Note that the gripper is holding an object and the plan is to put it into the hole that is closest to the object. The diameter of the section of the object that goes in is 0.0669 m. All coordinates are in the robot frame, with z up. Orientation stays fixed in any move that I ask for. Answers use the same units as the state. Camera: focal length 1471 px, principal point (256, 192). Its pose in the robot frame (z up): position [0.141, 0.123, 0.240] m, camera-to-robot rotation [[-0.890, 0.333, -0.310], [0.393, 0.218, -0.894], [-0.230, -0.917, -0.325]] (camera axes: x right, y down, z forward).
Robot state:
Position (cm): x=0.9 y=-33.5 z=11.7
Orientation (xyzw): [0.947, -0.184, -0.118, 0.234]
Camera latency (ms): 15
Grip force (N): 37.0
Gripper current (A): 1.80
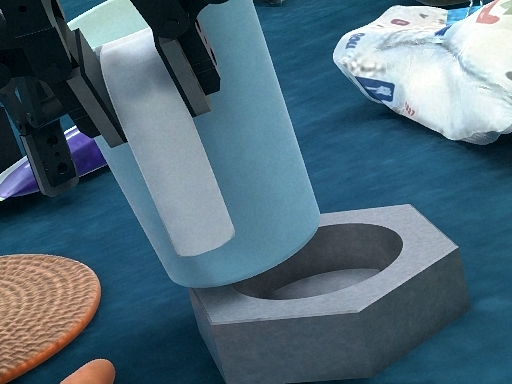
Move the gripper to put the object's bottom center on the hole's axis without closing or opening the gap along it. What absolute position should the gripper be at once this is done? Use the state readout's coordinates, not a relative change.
x=-1.0 y=-31.3 z=11.7
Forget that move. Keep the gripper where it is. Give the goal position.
x=0.9 y=-33.5 z=11.7
